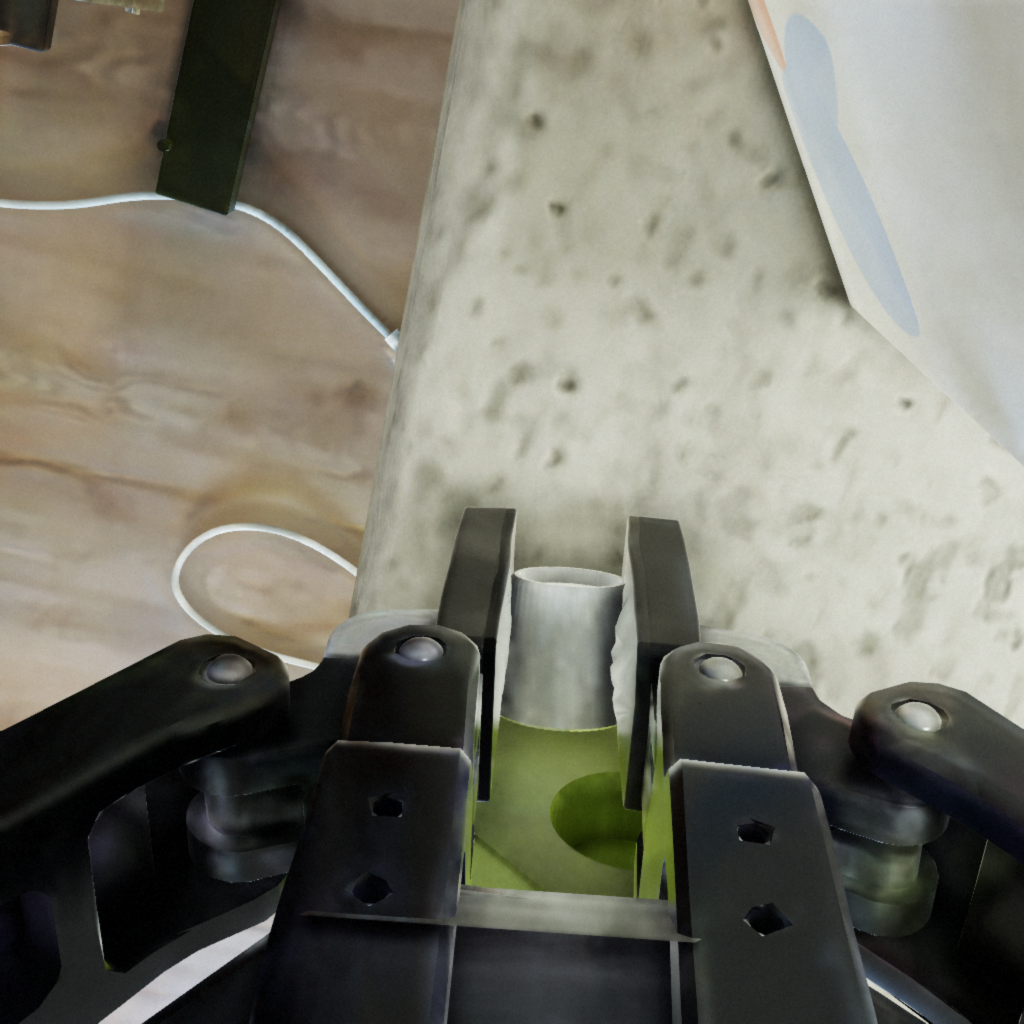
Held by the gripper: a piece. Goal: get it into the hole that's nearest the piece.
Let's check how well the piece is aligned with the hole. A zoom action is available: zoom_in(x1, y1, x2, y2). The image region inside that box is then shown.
zoom_in(320, 480, 850, 1010)
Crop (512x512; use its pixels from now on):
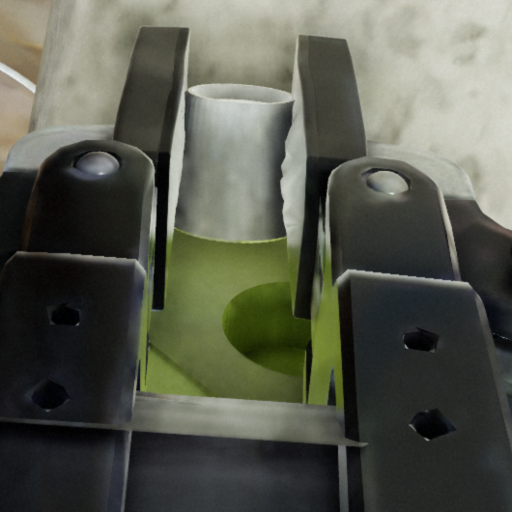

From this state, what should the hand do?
Swing the piece's tail end 3 degrees to the right and 15 degrees nearer to the camera, pivoting on its leading end. Shift the piece 10.6 mm to the right and 9.7 mm nearer to the camera. Then slide it straight in.

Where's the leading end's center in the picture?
[231, 224]

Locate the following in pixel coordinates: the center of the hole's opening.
[300, 327]

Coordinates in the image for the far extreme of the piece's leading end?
[236, 206]

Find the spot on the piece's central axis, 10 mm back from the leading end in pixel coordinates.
[236, 151]

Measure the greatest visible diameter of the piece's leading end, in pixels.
135

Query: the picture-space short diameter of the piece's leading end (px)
38

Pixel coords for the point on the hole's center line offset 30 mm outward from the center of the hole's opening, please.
[329, 117]

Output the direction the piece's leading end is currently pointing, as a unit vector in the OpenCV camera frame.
[-0.06, 0.99, 0.12]

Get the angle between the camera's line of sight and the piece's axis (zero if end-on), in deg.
74

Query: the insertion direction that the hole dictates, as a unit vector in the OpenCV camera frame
[-0.08, 0.93, 0.37]

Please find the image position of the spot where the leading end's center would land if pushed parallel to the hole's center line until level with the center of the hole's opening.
[226, 273]
